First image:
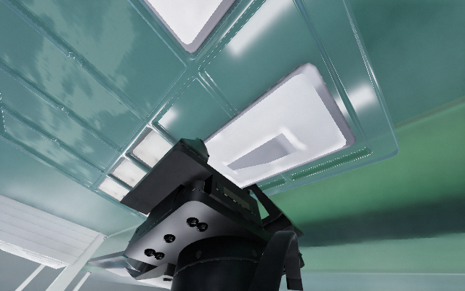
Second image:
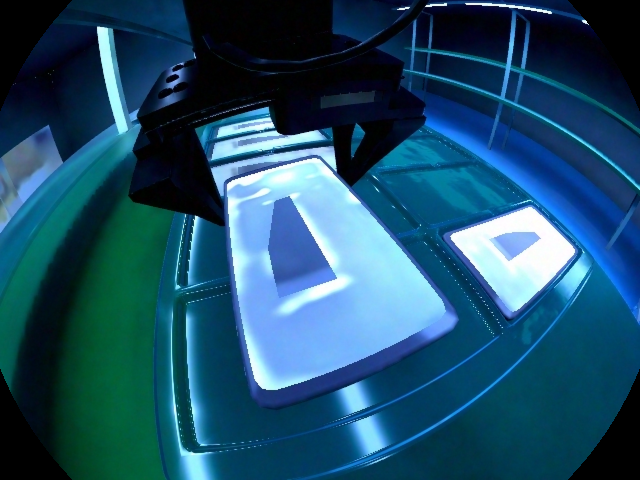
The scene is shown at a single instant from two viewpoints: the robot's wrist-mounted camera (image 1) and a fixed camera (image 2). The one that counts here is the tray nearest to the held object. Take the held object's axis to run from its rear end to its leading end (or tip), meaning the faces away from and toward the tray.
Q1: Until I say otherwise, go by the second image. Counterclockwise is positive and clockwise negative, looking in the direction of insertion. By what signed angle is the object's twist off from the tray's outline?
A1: +2°

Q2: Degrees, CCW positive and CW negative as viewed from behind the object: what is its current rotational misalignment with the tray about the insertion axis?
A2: 2°

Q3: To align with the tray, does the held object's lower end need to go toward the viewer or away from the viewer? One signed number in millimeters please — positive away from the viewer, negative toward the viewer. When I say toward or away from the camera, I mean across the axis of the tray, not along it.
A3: -2

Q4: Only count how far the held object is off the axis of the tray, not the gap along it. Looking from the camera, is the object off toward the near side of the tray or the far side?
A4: Far side

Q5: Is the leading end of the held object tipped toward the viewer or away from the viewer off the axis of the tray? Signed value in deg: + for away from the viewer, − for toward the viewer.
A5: -1

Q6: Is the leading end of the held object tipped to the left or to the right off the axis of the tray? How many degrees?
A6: 5° right

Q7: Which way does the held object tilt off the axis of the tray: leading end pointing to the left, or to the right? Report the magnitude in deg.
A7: 5° right

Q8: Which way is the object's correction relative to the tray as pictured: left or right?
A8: Right

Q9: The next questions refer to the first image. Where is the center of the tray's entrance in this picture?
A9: (249, 136)

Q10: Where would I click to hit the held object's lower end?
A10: (248, 153)

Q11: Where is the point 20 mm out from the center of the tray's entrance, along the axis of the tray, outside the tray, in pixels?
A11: (248, 146)

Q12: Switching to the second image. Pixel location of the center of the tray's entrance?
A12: (310, 260)

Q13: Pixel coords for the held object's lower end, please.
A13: (300, 229)

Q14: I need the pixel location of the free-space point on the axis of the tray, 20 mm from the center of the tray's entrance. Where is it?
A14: (309, 237)

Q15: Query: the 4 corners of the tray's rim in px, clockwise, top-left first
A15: (191, 207), (366, 172), (501, 335), (189, 450)

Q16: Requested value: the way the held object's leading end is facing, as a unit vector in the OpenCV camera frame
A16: [0.09, 0.72, 0.69]

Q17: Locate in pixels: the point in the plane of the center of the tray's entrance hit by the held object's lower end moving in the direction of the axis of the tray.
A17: (303, 259)

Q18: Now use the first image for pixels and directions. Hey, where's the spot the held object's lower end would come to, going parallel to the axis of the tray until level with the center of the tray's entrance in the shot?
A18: (250, 139)

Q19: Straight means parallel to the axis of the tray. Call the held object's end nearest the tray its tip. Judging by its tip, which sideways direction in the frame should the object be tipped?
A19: Right

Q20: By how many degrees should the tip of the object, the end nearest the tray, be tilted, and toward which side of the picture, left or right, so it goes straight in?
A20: 2° to the right
